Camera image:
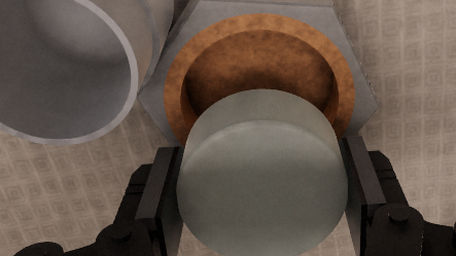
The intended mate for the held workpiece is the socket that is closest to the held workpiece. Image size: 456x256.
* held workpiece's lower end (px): (262, 157)
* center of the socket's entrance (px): (260, 102)
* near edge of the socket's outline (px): (258, 29)
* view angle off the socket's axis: 31°
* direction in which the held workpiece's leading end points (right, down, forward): [-0.06, -0.41, 0.91]
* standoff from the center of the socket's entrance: 8.3 mm
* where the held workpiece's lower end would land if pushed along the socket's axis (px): (262, 143)
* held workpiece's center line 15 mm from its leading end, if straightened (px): (263, 186)
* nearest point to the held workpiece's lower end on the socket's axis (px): (260, 116)

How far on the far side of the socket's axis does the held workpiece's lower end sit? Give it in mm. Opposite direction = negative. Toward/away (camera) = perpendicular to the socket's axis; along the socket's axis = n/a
16.5

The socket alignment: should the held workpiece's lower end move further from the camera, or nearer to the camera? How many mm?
nearer, 16.5 mm

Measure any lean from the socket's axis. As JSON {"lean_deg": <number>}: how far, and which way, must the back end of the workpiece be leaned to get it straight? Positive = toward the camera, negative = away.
{"lean_deg": -4}

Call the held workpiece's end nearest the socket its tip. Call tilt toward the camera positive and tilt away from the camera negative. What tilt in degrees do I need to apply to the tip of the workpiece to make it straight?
+4°
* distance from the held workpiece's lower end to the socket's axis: 16.5 mm
